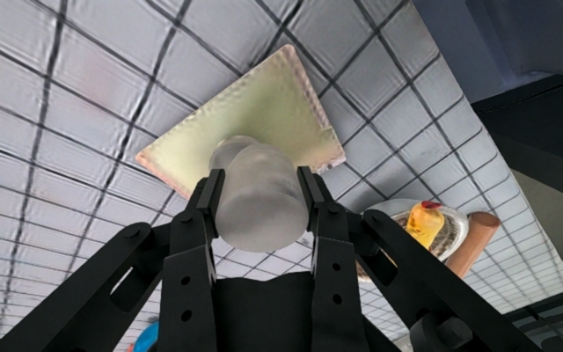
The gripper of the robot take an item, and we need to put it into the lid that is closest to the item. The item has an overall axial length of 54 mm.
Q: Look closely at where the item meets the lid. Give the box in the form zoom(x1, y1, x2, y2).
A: zoom(180, 80, 340, 240)
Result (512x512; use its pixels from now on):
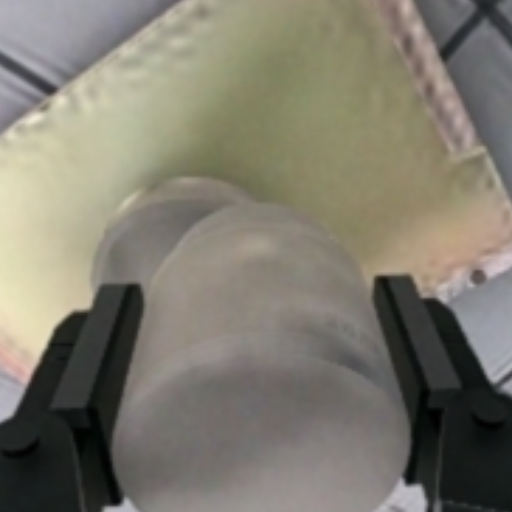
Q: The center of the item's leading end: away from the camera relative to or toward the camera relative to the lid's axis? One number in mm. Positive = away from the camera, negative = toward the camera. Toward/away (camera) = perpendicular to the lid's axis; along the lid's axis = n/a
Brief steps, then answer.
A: Leading end at x=260, y=285, lid at x=195, y=291
Gap along the axis ≈ 2.3 mm
Pushed straight in, it lands at x=260, y=280
Its miss has a component of 14.0 px toward the camera
Scale that way ≈ 3.59 px/mm
Offset = 14.0 / 3.59 = 3.9 mm
So: -3.9
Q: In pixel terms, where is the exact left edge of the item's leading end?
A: x=167, y=280
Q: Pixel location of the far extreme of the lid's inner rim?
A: x=194, y=361
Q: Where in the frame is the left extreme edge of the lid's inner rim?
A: x=100, y=286
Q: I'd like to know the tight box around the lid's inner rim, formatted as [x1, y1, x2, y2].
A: [100, 208, 285, 360]
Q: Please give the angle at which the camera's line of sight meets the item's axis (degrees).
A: 32°
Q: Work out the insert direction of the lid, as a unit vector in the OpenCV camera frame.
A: [-0.11, -0.57, 0.82]
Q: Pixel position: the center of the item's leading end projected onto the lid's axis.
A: x=195, y=296
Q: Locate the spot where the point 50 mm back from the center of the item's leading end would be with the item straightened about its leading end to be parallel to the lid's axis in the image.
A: x=266, y=450
